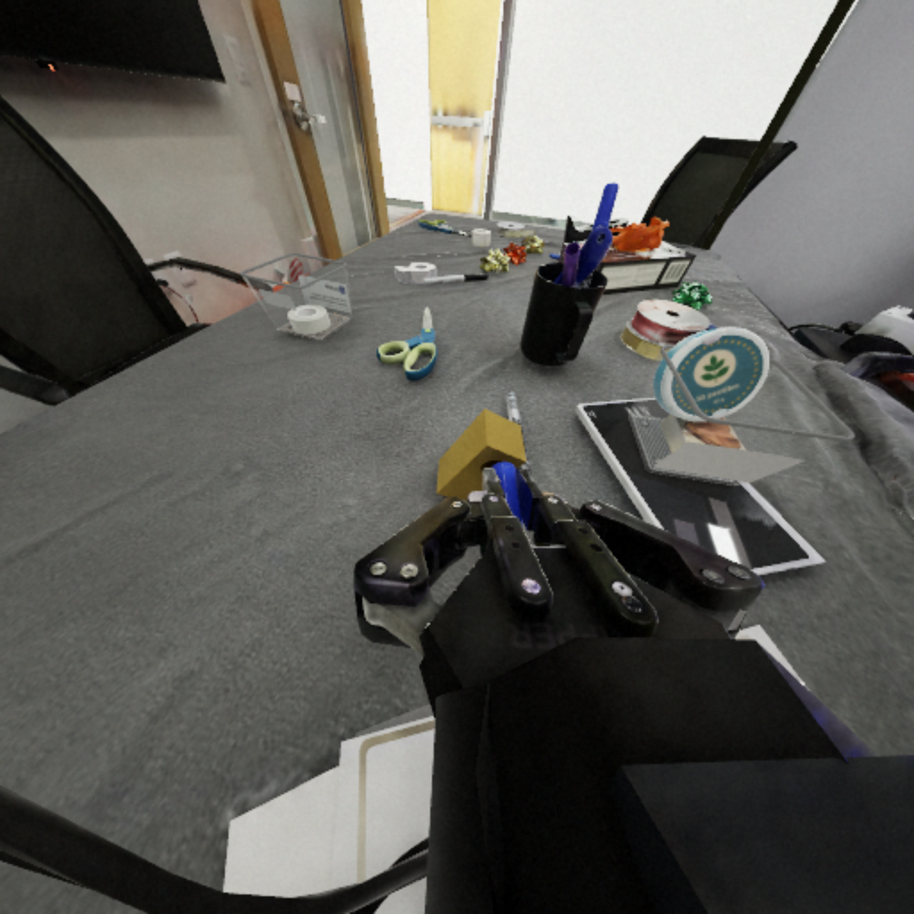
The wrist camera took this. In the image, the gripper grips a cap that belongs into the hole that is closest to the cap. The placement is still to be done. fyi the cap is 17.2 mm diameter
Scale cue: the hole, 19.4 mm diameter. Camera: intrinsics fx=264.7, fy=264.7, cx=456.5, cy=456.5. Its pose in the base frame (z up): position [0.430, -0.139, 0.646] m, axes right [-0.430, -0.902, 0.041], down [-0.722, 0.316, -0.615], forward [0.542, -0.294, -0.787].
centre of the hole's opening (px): x=493, y=468
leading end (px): x=502, y=468
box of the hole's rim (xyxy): [480, 460, 506, 475]
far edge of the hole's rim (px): x=494, y=475
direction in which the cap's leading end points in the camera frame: [0.01, -0.78, 0.63]
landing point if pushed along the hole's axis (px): x=502, y=461
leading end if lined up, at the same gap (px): x=494, y=475

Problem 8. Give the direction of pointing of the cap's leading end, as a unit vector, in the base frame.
[0.90, -0.44, -0.02]

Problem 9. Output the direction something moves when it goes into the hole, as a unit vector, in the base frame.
[0.89, -0.45, 0.00]

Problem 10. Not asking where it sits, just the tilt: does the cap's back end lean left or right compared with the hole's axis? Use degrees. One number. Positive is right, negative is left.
1

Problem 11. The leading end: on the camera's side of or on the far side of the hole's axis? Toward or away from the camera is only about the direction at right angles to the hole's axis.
camera's side

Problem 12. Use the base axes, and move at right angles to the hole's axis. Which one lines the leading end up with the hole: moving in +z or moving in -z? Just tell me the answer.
-z
